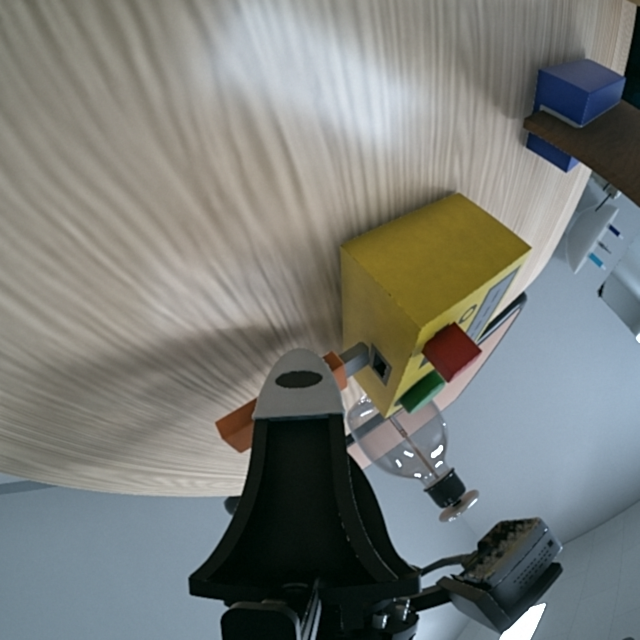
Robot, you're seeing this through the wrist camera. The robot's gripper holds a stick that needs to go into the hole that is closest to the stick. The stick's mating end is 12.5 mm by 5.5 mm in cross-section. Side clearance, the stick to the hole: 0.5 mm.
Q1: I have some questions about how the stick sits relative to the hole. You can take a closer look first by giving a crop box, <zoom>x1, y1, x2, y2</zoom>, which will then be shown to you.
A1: <zoom>300, 270, 420, 390</zoom>
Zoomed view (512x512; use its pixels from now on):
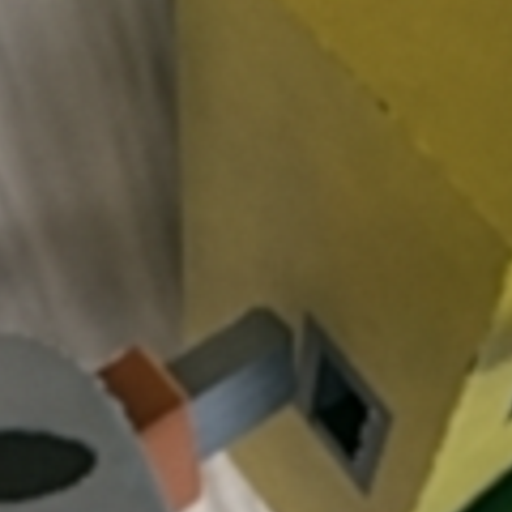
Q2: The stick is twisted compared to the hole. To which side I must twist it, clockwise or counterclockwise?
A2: Clockwise
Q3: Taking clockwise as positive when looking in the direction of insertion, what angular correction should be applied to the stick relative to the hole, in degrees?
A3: 9.2°
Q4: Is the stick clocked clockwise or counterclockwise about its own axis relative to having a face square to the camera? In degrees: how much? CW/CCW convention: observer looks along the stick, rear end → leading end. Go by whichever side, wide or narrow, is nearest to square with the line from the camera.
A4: 29.8° counterclockwise
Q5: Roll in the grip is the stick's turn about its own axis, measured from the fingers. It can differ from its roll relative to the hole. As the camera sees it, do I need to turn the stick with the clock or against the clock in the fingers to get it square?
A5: with
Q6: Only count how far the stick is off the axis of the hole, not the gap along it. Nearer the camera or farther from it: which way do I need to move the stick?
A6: Farther from it.
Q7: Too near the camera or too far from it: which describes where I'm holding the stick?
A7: Too near the camera.
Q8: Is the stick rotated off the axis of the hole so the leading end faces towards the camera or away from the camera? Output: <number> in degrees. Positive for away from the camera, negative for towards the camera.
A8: +1.0
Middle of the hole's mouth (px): (338, 409)
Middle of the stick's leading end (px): (284, 348)
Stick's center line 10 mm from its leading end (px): (208, 399)
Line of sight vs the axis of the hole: 71.5°
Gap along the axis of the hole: 0.0033 m
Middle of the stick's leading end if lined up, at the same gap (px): (314, 425)
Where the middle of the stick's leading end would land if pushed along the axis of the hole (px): (310, 332)
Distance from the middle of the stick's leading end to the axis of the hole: 0.0104 m
